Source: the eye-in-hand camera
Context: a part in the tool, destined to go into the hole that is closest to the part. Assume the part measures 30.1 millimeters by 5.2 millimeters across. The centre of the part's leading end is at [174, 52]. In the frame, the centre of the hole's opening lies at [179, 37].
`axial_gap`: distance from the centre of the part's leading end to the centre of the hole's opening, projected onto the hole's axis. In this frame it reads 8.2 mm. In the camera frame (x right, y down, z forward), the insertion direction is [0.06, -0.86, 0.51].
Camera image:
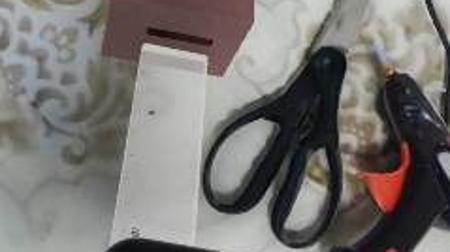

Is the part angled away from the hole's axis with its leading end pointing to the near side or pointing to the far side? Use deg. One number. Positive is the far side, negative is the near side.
+5
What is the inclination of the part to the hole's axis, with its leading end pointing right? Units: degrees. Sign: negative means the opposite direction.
0
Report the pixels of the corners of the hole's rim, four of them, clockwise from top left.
[147, 26], [214, 39], [210, 46], [145, 34]
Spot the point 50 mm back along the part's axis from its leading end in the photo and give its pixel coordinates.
[163, 149]
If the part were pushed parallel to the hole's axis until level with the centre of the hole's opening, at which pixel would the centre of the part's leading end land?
[176, 37]
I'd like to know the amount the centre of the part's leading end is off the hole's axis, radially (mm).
2 mm
